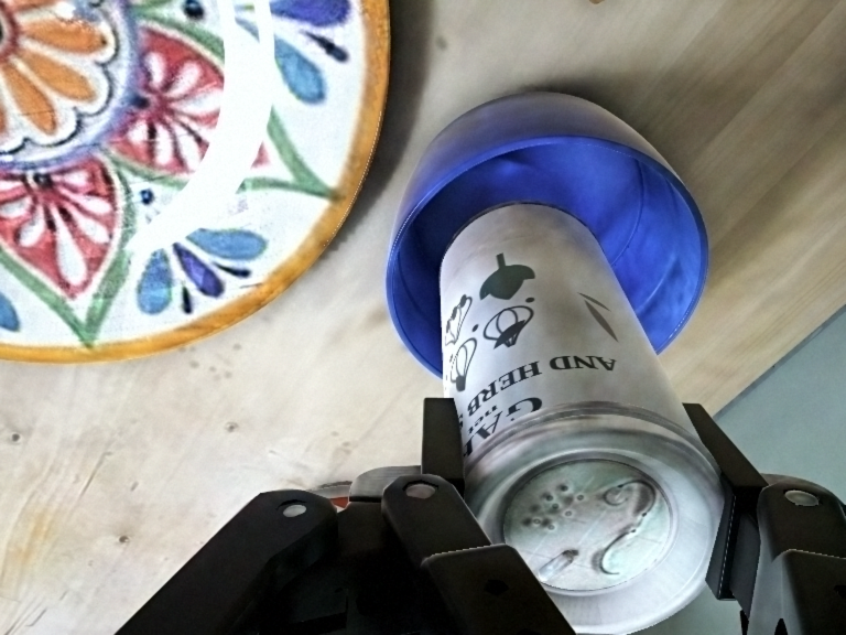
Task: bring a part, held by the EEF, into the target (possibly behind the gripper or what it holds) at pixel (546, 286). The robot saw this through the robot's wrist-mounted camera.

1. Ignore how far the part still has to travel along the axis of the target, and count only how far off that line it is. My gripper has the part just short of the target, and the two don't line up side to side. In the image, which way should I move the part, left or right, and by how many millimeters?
Right, 6.8 mm

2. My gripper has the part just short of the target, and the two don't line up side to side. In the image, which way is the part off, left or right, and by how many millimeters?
Left, 6.8 mm

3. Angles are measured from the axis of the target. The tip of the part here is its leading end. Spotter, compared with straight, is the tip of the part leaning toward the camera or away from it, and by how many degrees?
Away from the camera, 10°

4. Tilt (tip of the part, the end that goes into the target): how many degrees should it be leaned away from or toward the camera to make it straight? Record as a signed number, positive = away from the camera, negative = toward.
-10°

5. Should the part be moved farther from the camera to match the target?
Yes
